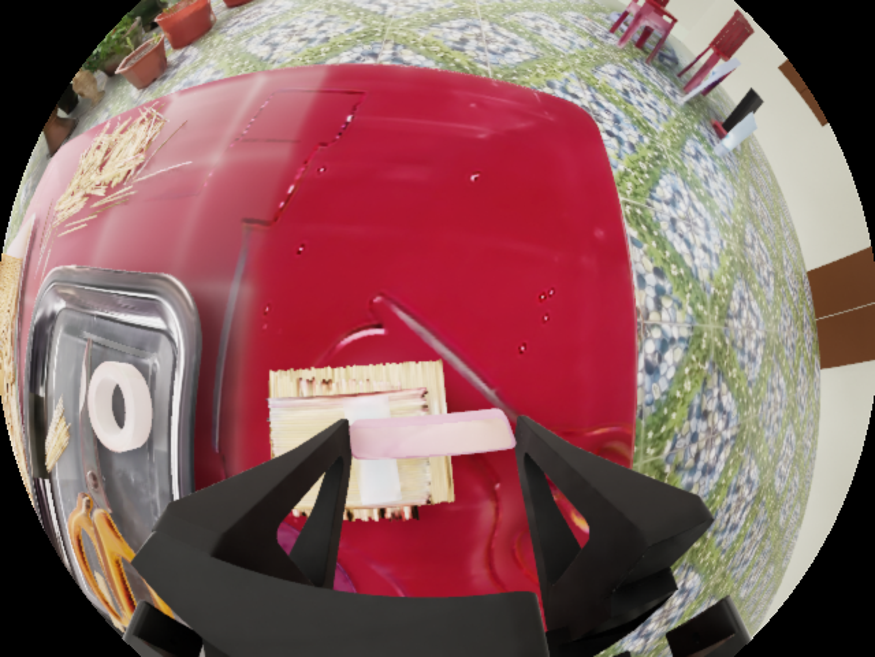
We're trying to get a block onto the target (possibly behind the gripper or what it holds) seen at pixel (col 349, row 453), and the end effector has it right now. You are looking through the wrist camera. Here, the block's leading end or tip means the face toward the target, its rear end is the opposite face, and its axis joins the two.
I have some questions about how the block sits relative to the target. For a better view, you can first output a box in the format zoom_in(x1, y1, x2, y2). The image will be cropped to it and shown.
zoom_in(150, 140, 640, 630)
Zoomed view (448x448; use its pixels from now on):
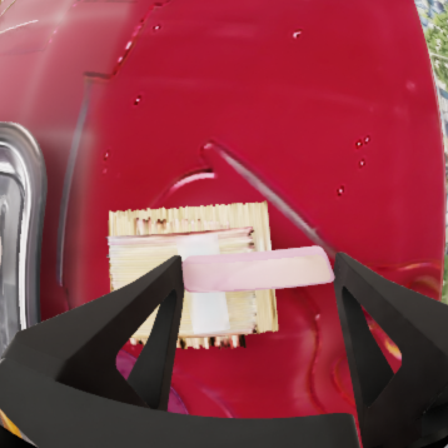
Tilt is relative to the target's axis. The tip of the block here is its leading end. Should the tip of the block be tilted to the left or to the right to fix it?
The tip should be tilted to the left.
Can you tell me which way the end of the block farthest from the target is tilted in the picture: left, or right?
Left
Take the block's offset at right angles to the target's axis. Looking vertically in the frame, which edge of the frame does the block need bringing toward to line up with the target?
The bottom edge
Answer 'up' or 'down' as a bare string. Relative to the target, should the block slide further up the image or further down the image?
down
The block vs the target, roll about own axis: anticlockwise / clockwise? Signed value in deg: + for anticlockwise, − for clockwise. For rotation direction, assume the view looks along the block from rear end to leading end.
+1
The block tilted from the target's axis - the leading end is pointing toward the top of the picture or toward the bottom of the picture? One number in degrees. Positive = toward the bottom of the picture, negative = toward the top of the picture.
-10
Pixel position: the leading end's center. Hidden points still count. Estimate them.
(257, 267)
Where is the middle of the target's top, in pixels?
(181, 287)
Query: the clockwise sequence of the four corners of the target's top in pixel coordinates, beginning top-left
(104, 232), (253, 225), (263, 333), (118, 338)
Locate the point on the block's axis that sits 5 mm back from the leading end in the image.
(257, 271)
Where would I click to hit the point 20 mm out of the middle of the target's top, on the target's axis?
(175, 298)
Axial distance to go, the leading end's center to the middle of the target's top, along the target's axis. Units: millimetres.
7.9 mm
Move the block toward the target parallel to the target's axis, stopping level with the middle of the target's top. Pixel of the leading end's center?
(255, 264)
